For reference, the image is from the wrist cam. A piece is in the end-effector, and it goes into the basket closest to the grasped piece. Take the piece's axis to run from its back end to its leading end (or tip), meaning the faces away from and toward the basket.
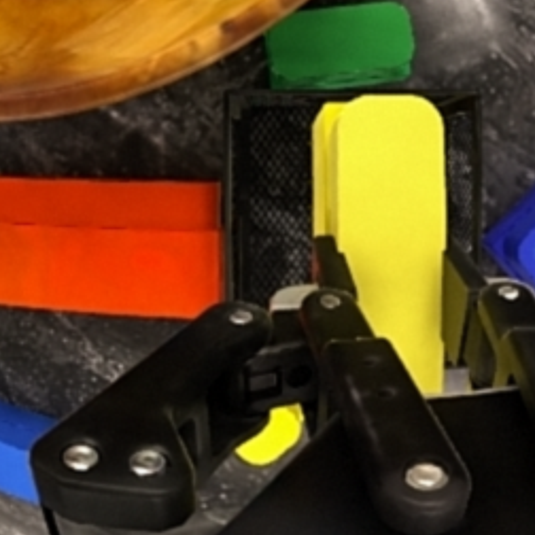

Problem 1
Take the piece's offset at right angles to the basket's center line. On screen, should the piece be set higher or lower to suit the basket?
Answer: higher
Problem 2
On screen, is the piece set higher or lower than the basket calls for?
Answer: lower
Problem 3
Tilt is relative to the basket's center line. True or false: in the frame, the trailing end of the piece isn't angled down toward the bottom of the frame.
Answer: True
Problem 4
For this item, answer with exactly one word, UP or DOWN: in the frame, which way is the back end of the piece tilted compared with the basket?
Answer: UP
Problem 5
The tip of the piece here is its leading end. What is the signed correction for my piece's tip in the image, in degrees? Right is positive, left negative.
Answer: 2°
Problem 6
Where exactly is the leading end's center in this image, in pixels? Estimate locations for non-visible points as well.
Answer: (358, 257)
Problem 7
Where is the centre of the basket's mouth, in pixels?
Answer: (356, 235)
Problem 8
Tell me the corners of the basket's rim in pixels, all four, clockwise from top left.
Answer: (228, 93), (476, 93), (472, 363), (230, 371)
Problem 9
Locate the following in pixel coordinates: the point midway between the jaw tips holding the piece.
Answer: (381, 264)
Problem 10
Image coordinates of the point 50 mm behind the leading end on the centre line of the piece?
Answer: (387, 270)
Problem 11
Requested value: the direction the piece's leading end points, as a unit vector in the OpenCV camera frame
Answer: [-0.02, 0.12, 0.99]
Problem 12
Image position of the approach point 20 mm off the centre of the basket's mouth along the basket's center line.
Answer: (363, 241)
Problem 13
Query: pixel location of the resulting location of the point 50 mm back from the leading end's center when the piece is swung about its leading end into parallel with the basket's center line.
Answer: (380, 284)
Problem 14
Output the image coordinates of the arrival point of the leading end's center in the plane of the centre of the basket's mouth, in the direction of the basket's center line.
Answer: (353, 250)
